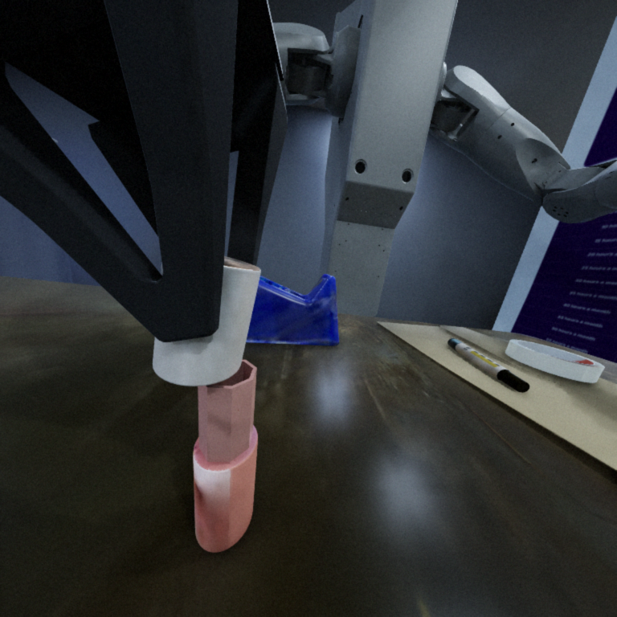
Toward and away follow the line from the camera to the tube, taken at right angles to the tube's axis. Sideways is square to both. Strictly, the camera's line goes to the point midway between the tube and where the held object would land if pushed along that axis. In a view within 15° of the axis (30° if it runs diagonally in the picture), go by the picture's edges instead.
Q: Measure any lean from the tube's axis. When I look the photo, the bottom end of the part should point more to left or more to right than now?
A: right

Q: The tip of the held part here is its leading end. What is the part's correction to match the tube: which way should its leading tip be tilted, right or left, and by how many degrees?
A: Right, 7.8 degrees

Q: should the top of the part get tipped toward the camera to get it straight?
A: no

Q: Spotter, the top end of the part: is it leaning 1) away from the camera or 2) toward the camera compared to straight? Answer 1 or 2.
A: 2

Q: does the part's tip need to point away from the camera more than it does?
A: no

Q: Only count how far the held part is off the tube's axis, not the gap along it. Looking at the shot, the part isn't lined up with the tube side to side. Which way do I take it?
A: Right

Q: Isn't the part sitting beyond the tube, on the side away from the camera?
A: No

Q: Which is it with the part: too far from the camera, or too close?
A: Too close to the camera, 2.5 mm.
